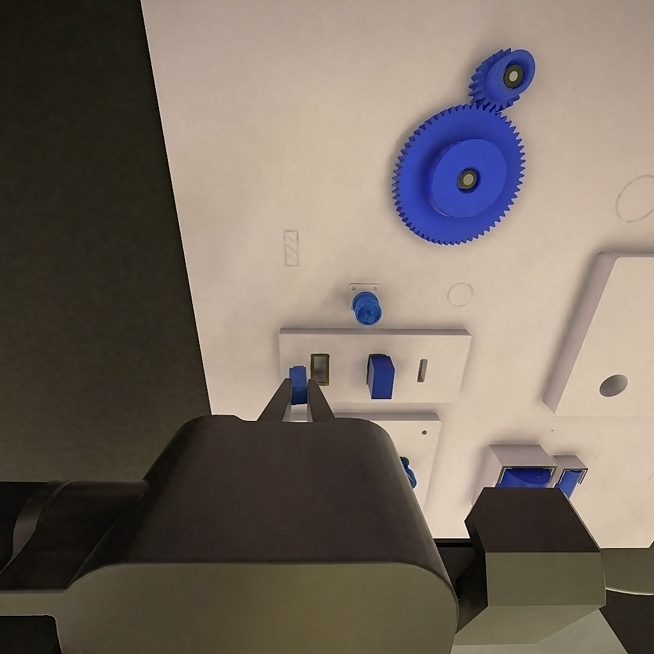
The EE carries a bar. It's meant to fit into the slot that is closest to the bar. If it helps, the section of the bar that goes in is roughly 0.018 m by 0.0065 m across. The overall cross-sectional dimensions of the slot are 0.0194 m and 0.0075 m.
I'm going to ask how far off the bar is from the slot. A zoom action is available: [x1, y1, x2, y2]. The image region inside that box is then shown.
[260, 330, 360, 430]
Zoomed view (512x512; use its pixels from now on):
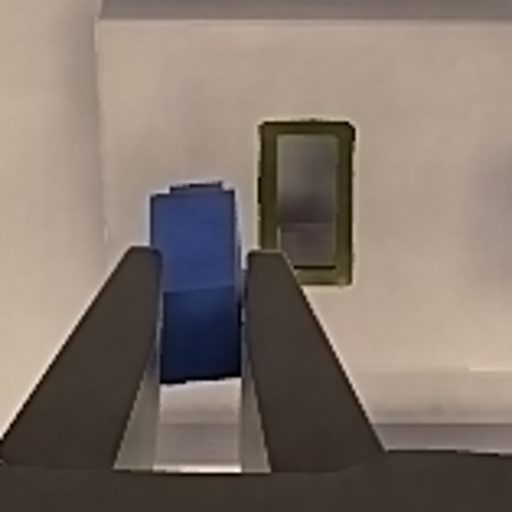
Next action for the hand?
Tilt the bar's rear end 17.4 degrees further from the camera, pivoting on its leading end. Twist it 5.5 degrees clockwise, as seen from its rear end. Shift the bar 11.9 mm to the right and 2.4 mm nearer to the camera. Then guide it straight in.
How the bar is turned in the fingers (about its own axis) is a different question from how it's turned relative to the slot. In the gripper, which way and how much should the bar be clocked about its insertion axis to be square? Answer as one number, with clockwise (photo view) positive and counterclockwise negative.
8.0°
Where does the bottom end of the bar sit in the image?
(204, 257)
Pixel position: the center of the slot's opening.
(306, 204)
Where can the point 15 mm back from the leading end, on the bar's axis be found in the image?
(200, 298)
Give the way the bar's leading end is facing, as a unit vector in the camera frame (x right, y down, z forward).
[-0.06, -0.13, 0.99]
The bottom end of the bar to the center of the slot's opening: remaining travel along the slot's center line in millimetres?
8.8 mm
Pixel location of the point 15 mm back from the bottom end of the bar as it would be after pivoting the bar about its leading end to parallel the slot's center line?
(196, 336)
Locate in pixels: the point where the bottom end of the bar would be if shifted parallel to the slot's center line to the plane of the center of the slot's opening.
(208, 216)
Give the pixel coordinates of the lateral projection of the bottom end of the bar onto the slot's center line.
(306, 245)
